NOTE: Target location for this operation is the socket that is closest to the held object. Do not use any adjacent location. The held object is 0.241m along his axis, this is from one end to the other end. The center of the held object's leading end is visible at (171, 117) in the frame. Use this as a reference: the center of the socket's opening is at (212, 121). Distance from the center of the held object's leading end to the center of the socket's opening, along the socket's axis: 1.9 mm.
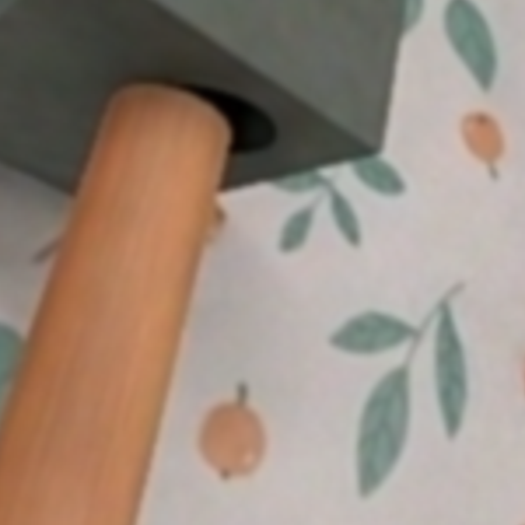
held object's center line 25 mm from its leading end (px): (139, 225)
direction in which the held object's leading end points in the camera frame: [0.23, -0.89, 0.39]
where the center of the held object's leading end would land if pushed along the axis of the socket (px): (173, 109)
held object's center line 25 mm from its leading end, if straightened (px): (140, 227)
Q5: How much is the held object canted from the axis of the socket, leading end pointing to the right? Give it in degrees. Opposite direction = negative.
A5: 0
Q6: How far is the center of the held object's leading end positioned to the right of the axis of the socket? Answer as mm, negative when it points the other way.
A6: -8.5
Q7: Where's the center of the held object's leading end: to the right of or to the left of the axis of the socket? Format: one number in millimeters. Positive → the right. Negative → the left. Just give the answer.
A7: -8.5
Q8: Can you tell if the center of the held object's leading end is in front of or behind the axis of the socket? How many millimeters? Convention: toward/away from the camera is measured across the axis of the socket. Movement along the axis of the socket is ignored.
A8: 0.4 mm in front
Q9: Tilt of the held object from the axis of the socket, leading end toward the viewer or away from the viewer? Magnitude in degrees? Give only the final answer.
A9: 2 degrees away
